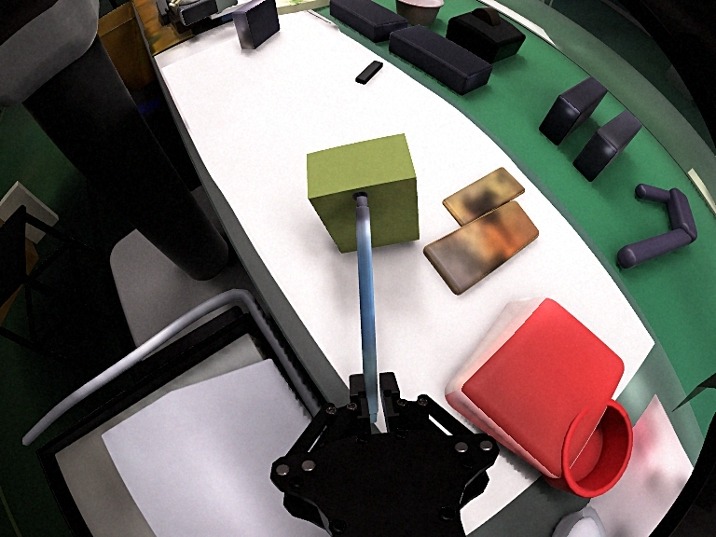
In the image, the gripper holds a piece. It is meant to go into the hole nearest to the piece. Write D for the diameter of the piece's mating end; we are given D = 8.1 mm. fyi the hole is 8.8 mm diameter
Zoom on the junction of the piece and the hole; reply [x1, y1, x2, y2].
[300, 150, 400, 250]
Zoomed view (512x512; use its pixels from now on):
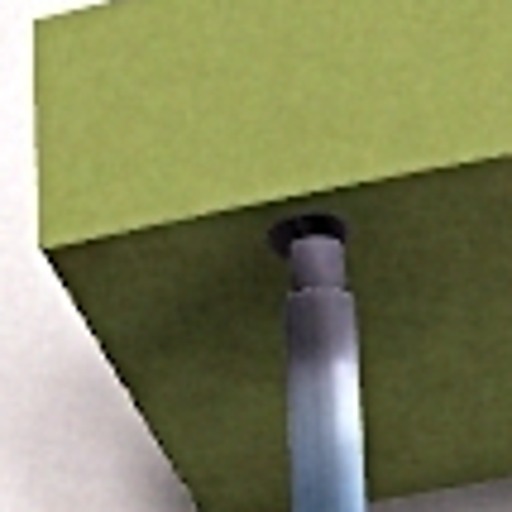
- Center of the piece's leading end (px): (315, 243)
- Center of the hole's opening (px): (309, 236)
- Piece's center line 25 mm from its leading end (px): (326, 462)
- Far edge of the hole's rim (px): (312, 257)
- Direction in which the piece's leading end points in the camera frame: [-0.05, -1.00, 0.05]
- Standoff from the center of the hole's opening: 2.9 mm
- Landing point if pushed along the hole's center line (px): (313, 222)
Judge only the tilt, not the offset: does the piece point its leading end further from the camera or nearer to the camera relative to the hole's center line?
Nearer
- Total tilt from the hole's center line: 19 degrees
